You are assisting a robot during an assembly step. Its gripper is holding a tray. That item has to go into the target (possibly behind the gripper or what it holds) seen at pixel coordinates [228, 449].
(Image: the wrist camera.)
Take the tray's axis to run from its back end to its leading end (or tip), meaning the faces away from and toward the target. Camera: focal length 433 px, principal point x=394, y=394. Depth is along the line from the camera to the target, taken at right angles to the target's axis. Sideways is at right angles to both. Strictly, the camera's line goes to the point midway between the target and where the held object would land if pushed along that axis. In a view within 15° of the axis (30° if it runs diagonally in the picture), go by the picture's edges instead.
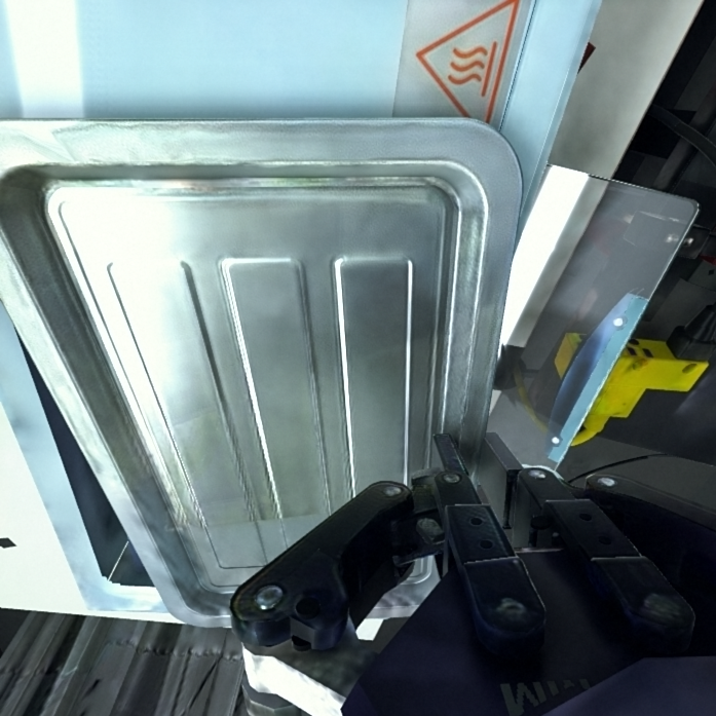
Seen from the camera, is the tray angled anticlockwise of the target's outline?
Yes

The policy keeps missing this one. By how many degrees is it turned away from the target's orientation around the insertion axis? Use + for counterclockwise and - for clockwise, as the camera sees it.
10°

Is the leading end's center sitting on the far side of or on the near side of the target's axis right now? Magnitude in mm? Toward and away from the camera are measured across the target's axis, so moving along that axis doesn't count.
near side, 16.8 mm

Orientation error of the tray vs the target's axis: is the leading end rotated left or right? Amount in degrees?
0 degrees

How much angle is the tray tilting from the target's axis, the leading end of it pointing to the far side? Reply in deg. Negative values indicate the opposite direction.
1
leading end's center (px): x=295, y=445
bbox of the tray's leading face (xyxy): [22, 171, 467, 592]
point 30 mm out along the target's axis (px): x=207, y=504
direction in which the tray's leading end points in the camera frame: [-0.06, -0.56, 0.82]
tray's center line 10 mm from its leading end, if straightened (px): x=292, y=462
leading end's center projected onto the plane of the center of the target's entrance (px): x=297, y=436
